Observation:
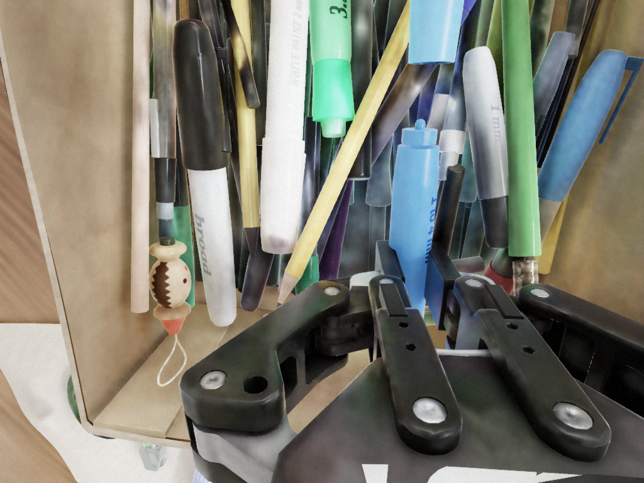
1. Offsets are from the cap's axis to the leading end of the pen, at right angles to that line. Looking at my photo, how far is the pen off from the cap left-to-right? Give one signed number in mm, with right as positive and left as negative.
-2 mm
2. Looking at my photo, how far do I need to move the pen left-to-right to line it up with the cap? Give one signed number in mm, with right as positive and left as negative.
+2 mm
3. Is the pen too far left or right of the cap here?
left
